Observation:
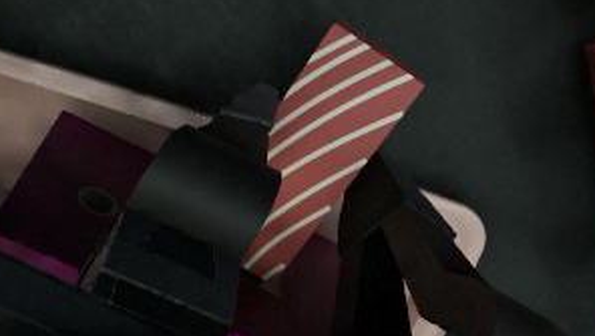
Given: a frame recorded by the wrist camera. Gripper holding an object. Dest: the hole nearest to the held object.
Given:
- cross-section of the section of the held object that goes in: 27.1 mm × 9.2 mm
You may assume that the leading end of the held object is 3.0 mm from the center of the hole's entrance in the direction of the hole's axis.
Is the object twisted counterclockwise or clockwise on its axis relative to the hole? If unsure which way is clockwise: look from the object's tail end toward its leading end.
Clockwise

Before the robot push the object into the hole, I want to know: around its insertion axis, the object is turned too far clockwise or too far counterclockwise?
Too far clockwise

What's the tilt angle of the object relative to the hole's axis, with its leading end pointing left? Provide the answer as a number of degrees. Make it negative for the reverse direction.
1

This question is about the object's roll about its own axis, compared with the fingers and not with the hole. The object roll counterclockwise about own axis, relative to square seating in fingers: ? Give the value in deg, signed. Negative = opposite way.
-10

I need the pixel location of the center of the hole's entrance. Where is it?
(230, 262)

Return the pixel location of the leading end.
(235, 252)

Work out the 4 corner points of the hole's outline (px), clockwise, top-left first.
(189, 232), (271, 270), (272, 292), (186, 253)

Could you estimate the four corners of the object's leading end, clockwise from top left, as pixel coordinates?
(199, 220), (276, 269), (271, 286), (191, 235)

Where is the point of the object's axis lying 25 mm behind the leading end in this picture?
(280, 189)

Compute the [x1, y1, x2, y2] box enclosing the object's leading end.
[191, 220, 276, 286]

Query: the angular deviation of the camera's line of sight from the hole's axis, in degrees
58

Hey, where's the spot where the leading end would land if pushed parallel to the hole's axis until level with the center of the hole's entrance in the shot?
(230, 260)
